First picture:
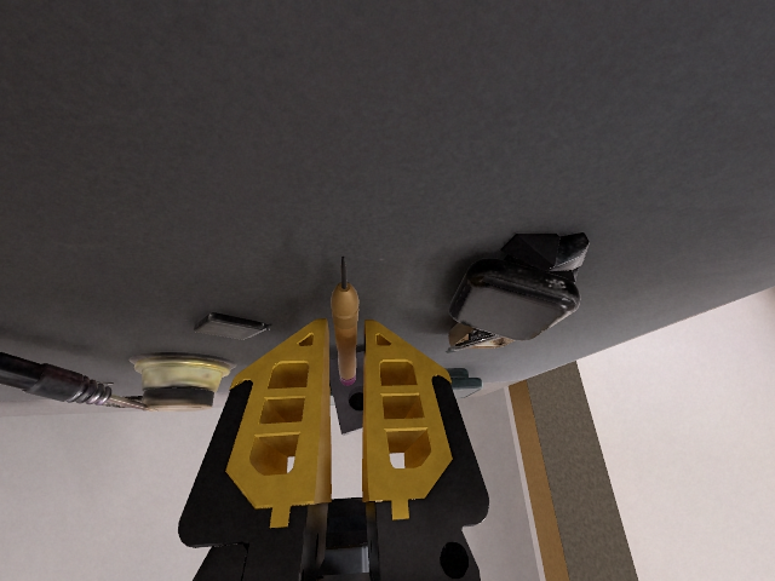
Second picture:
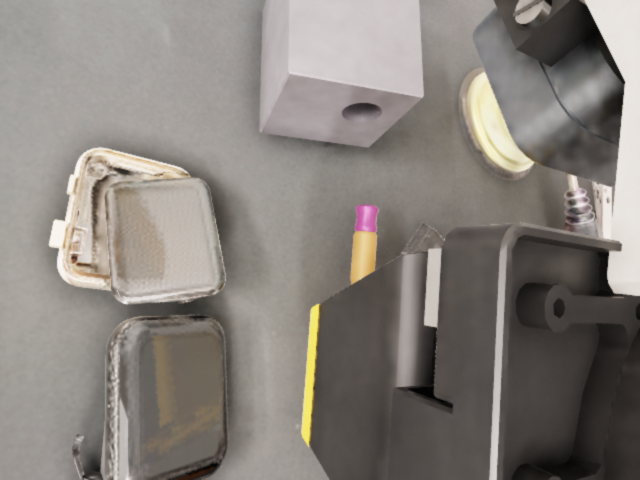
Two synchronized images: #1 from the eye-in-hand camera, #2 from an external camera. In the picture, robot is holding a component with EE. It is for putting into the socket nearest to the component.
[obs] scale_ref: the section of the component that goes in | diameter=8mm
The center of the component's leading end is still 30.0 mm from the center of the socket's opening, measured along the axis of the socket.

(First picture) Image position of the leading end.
[347, 378]
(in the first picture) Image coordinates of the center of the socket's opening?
[360, 398]
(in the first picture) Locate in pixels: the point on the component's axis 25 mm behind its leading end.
[347, 359]
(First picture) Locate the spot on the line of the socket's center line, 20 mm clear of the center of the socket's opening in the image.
[360, 393]
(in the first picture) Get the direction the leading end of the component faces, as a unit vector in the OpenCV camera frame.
[-0.09, 0.54, 0.83]
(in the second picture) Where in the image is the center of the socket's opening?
[361, 112]
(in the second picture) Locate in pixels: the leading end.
[367, 206]
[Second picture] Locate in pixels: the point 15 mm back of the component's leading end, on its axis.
[364, 249]
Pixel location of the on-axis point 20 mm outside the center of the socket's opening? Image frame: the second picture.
[362, 169]
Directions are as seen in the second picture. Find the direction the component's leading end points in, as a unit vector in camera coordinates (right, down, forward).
[0.08, -0.99, 0.08]
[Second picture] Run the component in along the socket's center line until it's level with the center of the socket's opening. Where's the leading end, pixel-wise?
[365, 124]
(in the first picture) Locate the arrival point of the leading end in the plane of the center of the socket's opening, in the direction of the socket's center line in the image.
[348, 387]
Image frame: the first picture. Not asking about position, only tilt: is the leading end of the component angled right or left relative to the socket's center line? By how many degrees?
0°
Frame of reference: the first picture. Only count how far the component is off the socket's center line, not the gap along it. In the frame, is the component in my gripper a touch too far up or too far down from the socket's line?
up
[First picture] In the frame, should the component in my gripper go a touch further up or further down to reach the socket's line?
down
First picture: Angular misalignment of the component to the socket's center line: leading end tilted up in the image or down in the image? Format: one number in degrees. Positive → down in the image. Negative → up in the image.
+9
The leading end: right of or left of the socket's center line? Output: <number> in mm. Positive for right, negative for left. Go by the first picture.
-6.9
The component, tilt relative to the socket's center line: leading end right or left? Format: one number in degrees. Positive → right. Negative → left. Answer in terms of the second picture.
+5
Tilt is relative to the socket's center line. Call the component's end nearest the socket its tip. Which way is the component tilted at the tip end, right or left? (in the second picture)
Right
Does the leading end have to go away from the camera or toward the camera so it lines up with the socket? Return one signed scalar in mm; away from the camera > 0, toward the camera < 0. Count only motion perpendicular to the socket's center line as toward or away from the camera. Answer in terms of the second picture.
-9.2
